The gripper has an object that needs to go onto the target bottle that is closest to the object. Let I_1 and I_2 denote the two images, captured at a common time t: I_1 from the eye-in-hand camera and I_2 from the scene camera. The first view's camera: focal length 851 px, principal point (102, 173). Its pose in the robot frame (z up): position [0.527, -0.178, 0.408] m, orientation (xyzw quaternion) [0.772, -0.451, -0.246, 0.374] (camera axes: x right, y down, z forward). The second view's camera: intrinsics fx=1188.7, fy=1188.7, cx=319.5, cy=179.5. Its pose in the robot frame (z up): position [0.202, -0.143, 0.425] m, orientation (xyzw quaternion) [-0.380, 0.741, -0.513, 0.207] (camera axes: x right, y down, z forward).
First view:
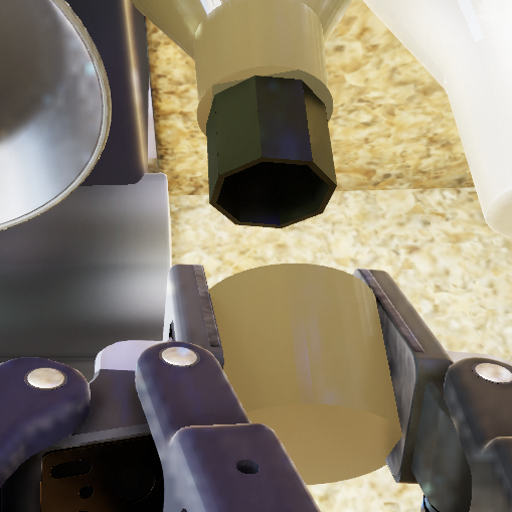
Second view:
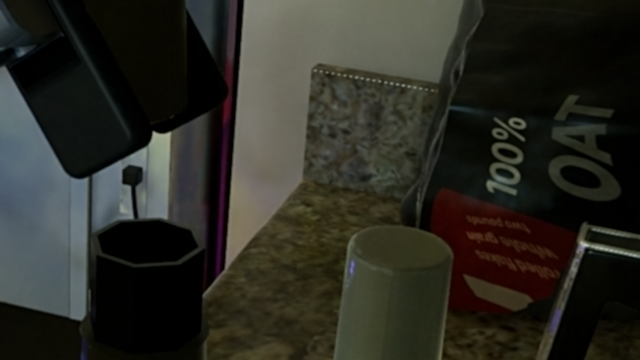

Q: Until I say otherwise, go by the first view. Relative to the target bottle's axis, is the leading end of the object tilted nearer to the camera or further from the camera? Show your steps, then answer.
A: Leading end at (284, 311)
20 mm back along its center line: (296, 416)
If it were straight, that would be at (294, 419)
The difference has a component of 2.9 px nearer to the camera
At about 2.24 px/mm, that's 2.9 / 2.24 = 1.3 mm
Its rear end leans asin(1.3 / 20) = 4° that way, so its leading end points further from the camera
Final answer: Further
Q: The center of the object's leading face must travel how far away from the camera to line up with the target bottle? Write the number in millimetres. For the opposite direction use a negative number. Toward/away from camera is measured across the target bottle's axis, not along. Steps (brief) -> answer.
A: The first view: leading end at (284, 311), target bottle at (271, 194)
The second view: leading end at (115, 105), target bottle at (147, 241)
Let g be the gap along the axis, d the offset away from the first view's camera, and s the offset to the right in the first view
s ≈ 0.3 mm
In the first view it looks 21.1 mm out along the axis: 0.82 g + 0.58 d = 21.1
In the second view it looks -8.0 mm across the axis (right is positive): 0.95 d + 0.3 s = -8.0
Solving: g = 31.8 mm, d = -8.5 mm
Final answer: 8.5
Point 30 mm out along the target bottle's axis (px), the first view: (284, 324)
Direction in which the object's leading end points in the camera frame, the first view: [0.04, -0.76, 0.65]
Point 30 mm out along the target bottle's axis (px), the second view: (151, 118)
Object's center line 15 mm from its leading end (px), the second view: (112, 39)
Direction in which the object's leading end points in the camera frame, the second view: [-0.02, 0.93, 0.36]
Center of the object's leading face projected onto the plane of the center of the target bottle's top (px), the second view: (113, 235)
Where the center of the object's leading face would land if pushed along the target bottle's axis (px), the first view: (271, 170)
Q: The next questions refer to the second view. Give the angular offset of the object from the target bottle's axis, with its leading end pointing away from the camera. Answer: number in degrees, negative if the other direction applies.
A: -2
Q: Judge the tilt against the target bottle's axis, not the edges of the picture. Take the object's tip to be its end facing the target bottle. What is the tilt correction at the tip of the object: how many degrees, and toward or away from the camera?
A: 2° away from the camera
